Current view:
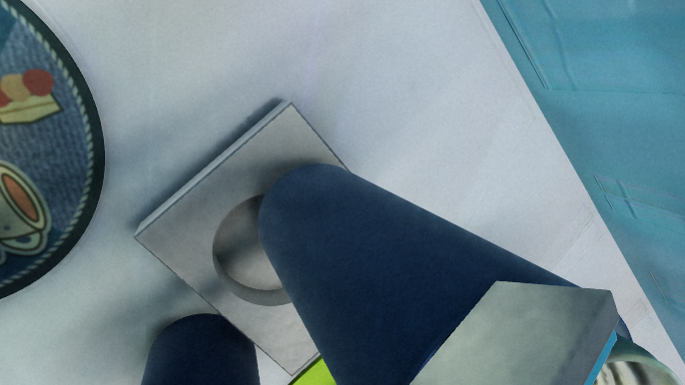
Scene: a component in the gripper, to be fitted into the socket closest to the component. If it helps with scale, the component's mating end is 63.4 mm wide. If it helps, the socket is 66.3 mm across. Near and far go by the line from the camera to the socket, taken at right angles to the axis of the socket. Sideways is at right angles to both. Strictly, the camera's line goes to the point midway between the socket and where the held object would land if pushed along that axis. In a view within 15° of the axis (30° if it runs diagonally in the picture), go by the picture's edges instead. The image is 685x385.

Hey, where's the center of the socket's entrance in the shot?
(274, 251)

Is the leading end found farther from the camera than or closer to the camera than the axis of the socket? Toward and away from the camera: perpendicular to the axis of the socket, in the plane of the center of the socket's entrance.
Closer

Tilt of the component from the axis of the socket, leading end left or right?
Left

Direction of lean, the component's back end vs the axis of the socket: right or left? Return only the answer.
Right

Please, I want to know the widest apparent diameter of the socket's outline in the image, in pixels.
122 px

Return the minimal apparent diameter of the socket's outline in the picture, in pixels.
112 px

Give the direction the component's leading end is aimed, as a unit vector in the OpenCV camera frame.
[-0.38, -0.25, 0.89]

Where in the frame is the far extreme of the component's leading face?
(340, 270)

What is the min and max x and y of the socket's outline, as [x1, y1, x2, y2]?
[212, 193, 332, 306]

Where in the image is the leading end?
(317, 221)

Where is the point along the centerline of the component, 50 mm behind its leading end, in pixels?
(344, 247)

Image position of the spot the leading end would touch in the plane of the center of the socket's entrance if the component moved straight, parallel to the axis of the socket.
(312, 214)
